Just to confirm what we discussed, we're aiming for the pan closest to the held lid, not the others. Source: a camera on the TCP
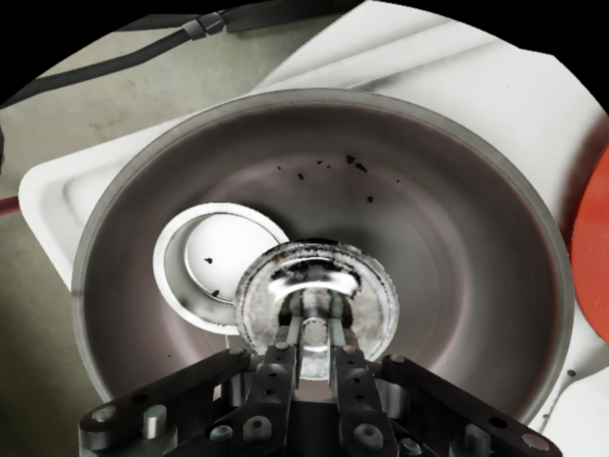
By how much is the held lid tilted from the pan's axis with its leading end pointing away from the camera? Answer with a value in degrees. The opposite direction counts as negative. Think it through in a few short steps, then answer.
Leading end at (315, 314)
10 mm back along its center line: (315, 324)
If it were straight, that would be at (315, 324)
The difference has a component of 0.0 px closer to the camera
At about 1.51 px/mm, that's 0.0 / 1.51 = 0.0 mm
Its back end leans asin(0.0 / 10) = 0° that way
Answer: 0
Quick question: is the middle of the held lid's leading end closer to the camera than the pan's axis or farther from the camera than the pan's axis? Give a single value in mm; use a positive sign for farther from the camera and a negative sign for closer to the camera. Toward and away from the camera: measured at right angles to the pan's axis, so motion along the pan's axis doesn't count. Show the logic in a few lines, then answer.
Leading end at (315, 314), pan at (314, 354)
Gap along the axis ≈ 3.5 mm
Pushed straight in, it lands at (315, 310)
Its miss has a component of 43.9 px closer to the camera
Scale that way ≈ 1.35 px/mm
Offset = 43.9 / 1.35 = 32.5 mm
Answer: -32.5
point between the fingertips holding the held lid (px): (314, 335)
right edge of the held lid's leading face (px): (398, 316)
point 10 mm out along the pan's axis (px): (314, 366)
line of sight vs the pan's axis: 41 degrees
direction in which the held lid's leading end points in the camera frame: [0.04, -0.33, 0.94]
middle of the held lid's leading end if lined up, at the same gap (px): (314, 358)
